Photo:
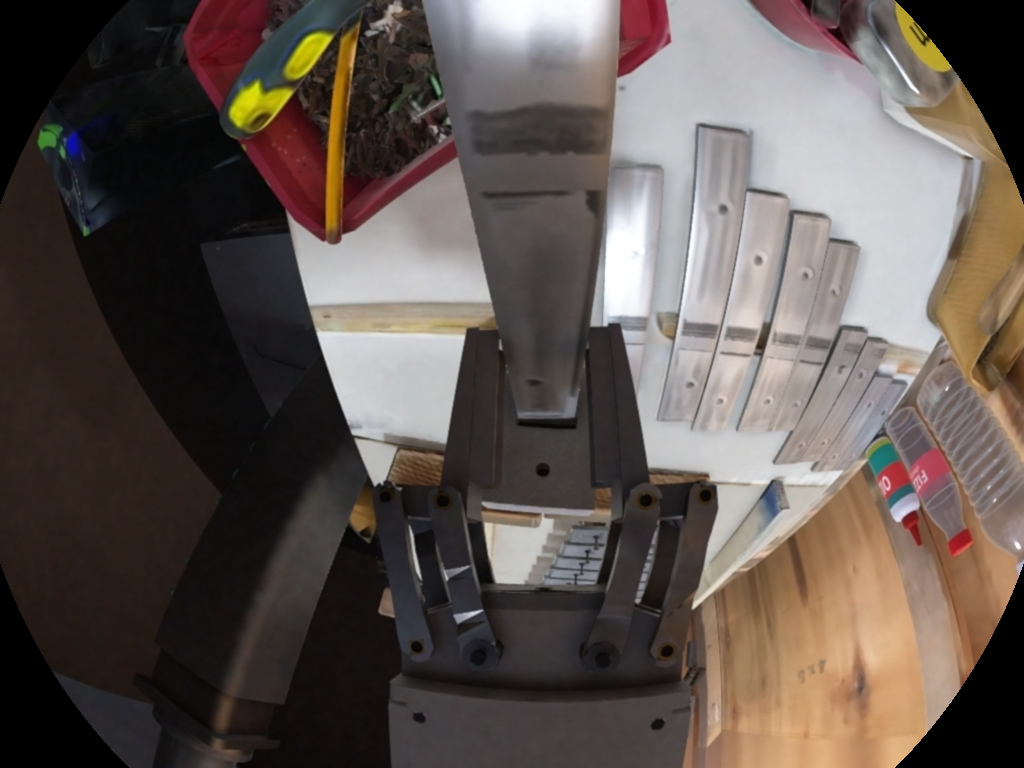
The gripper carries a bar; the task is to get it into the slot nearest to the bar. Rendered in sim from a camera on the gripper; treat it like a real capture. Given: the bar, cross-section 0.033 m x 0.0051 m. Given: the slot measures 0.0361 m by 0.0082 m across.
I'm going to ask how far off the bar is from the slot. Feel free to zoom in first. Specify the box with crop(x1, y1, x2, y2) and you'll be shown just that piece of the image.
crop(460, 310, 630, 480)
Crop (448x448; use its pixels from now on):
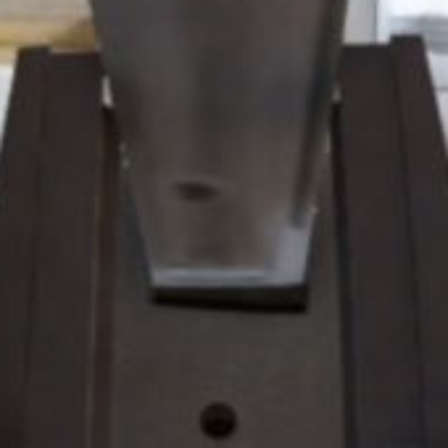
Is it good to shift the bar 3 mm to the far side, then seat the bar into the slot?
Not yet. That move goes the wrong way. Twist the bar 5 deg clockwise, as seen from its rear end. Move the bar 3 mm to the near side. Then slide it straight in.
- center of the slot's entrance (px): (228, 294)
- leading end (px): (227, 274)
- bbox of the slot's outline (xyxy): [145, 271, 310, 316]
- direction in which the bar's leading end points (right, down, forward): [0.09, 0.42, 0.90]
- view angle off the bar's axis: 20 deg
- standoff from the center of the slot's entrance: 4 mm
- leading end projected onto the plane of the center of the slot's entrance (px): (227, 279)
